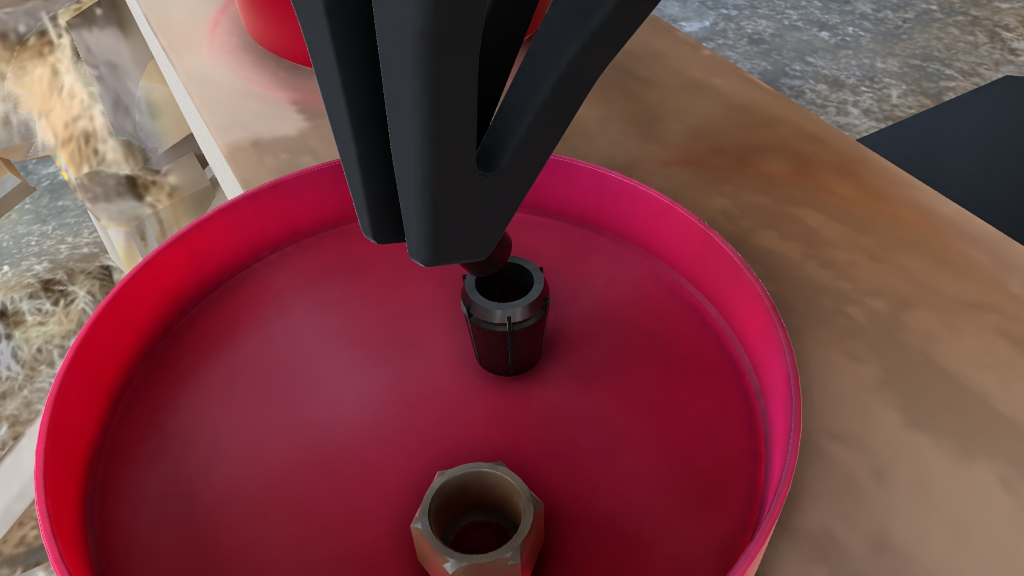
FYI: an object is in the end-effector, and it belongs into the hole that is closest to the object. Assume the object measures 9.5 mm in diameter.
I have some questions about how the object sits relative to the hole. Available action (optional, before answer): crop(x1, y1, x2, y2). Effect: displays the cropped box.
crop(420, 200, 560, 340)
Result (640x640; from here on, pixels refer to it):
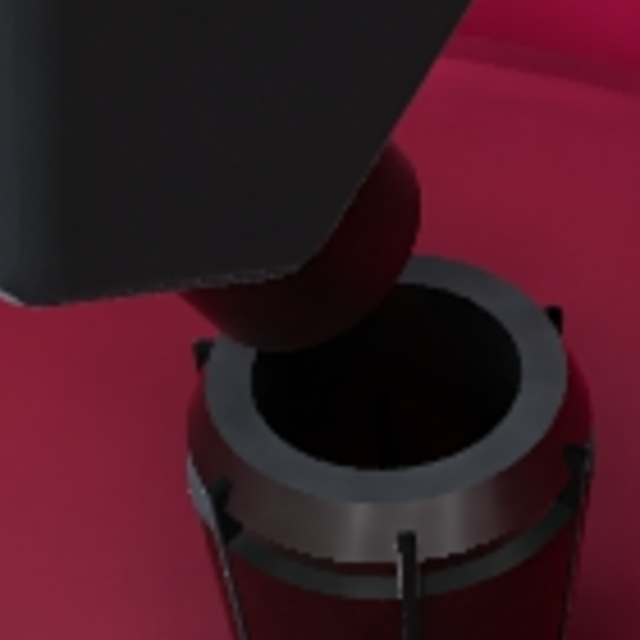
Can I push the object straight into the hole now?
Not yet. Tilt the object's rear end 26° right and 16° away from the camera, pivoting on its leading end. Move the object 2 mm right and 3 mm towards the camera. Then push it straight in.
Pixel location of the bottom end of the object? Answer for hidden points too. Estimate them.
x=311, y=240
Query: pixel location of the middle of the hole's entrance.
x=386, y=374
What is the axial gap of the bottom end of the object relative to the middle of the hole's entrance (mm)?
5
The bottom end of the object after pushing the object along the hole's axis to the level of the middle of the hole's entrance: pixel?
x=318, y=332
